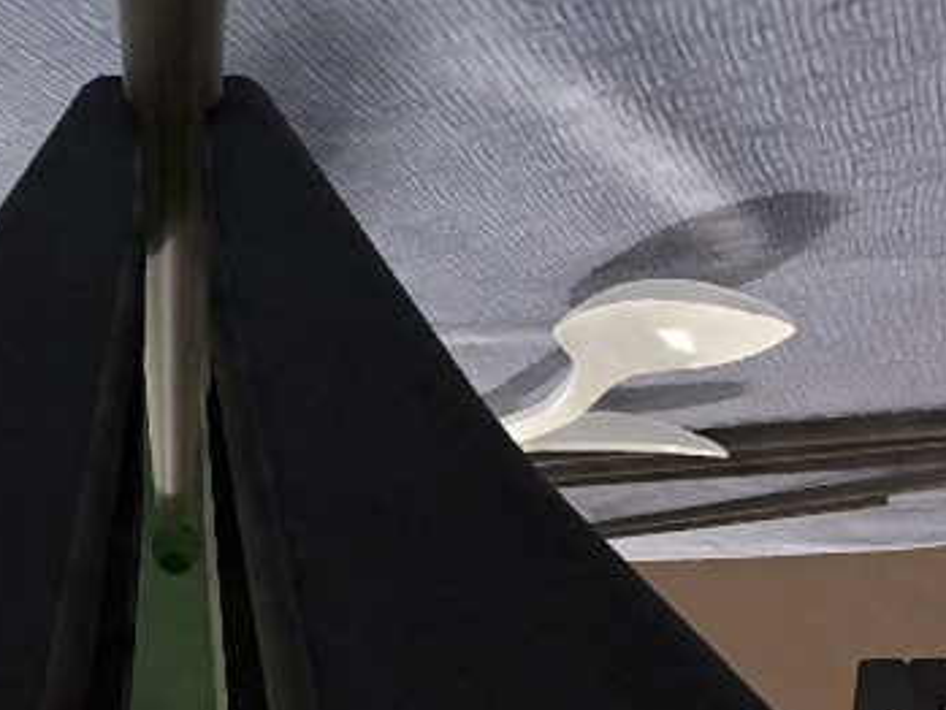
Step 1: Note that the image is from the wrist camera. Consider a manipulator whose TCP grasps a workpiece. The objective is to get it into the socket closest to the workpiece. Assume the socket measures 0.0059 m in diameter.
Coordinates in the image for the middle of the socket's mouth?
(175, 547)
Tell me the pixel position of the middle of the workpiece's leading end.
(174, 507)
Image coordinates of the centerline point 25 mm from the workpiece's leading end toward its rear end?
(173, 445)
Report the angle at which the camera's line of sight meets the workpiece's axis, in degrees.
14
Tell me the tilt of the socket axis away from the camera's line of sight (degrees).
6
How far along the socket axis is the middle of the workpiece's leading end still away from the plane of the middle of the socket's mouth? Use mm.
Can't tell exactly when looking along the axis: about 0 to 11 mm. A look from the side would settle it.
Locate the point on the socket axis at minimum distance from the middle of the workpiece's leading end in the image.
(176, 544)
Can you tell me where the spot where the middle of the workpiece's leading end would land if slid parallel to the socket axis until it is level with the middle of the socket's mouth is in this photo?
(173, 510)
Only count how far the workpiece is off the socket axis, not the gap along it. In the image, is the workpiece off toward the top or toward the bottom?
Top
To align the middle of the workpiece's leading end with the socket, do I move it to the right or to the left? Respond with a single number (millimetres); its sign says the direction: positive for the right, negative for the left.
+0.4
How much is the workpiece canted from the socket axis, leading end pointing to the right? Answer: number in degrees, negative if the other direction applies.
+1
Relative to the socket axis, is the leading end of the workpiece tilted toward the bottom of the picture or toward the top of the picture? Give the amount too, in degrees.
6° down
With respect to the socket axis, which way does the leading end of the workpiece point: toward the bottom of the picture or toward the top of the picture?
Down
